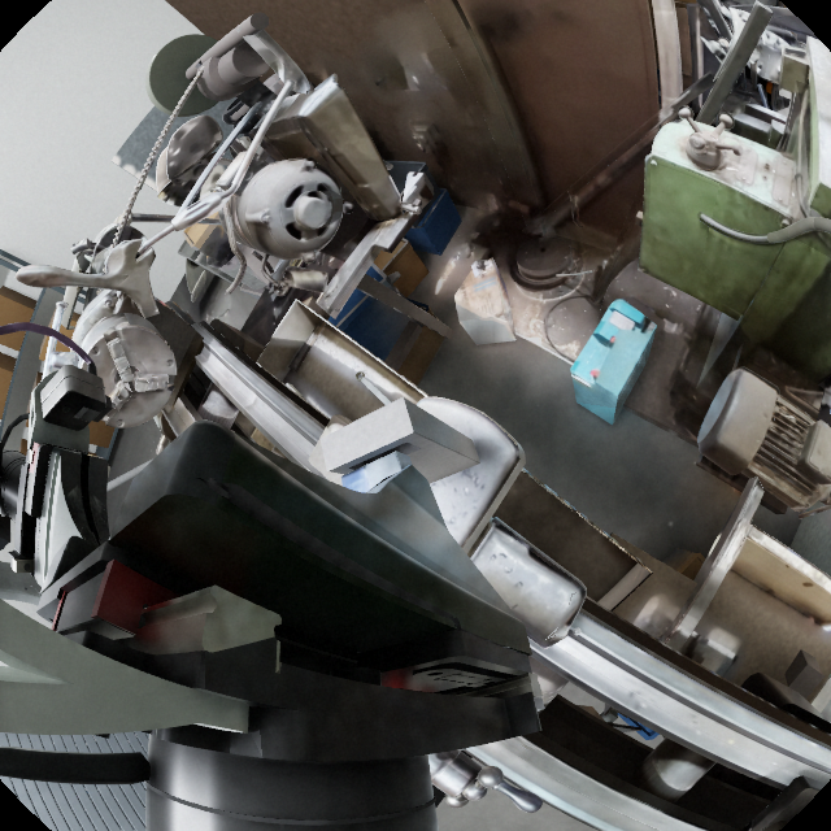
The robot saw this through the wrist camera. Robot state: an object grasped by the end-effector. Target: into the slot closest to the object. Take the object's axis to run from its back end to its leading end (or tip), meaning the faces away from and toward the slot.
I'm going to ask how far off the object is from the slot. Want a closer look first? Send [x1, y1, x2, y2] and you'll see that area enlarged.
[290, 390, 450, 550]
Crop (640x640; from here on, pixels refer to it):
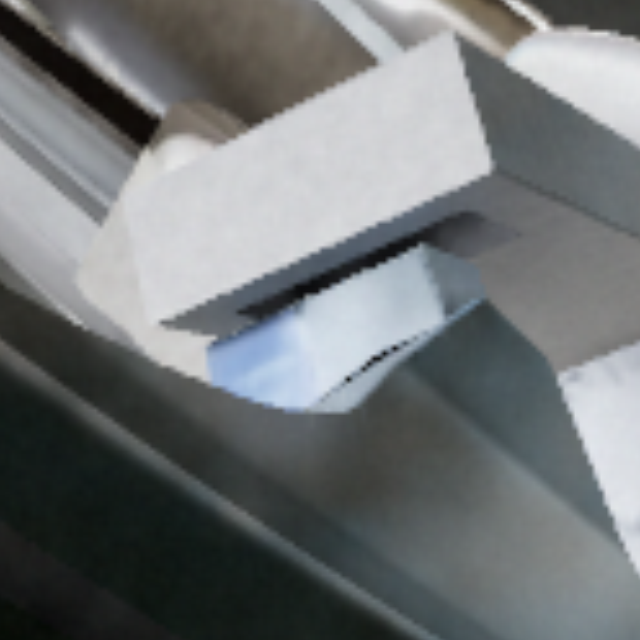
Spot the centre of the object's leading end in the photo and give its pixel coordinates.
(339,305)
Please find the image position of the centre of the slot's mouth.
(379,274)
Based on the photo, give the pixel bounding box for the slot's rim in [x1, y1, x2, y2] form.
[231, 208, 527, 329]
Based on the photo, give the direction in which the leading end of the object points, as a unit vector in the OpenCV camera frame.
[-0.28, -0.86, 0.41]
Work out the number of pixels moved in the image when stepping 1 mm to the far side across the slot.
2.8
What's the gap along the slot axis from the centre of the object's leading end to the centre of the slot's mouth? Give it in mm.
2.8 mm
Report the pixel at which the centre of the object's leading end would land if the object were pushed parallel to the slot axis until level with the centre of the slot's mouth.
(333,282)
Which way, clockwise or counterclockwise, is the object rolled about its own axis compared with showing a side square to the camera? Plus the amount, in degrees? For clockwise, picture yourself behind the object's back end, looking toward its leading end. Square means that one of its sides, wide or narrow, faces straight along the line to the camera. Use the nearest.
Counterclockwise, 27°
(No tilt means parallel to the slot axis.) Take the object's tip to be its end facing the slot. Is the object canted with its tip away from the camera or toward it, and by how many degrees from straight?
Tip away from the camera, 2°
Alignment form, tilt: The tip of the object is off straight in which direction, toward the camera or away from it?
The tip is off straight by 2° away from the camera.
